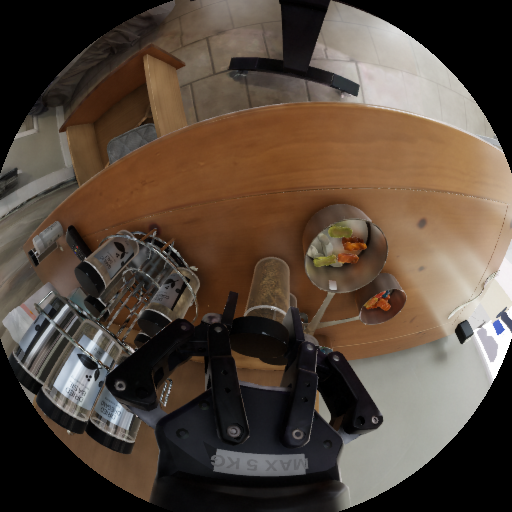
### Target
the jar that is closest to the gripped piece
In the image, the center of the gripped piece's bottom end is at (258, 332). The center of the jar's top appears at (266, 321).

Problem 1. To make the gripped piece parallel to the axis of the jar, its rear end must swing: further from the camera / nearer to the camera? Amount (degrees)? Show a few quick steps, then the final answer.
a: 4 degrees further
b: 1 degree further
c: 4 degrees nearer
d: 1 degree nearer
If it were straight, the gripped piece would be seen about 58° from end-on
It's seen about 62° from end-on
Its rear end leans 62 - 58 = 4° further from the camera, so its leading end points nearer to the camera
So: c

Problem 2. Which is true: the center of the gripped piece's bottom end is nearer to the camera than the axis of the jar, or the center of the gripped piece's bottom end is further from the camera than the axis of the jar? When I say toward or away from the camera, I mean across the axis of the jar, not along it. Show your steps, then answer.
Leading end at (258, 332), jar at (266, 321)
Gap along the axis ≈ 28.1 mm
Pushed straight on, it lands at (262, 304)
Its miss has a component of 17.2 px nearer to the camera
Scale that way ≈ 0.69 px/mm
Offset = 17.2 / 0.69 = 24.9 mm
So: Nearer
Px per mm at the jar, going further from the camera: 0.6
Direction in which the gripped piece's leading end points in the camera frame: [0.15, -0.61, 0.77]
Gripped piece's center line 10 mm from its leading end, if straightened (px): (256, 344)
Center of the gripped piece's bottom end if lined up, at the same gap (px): (262, 348)
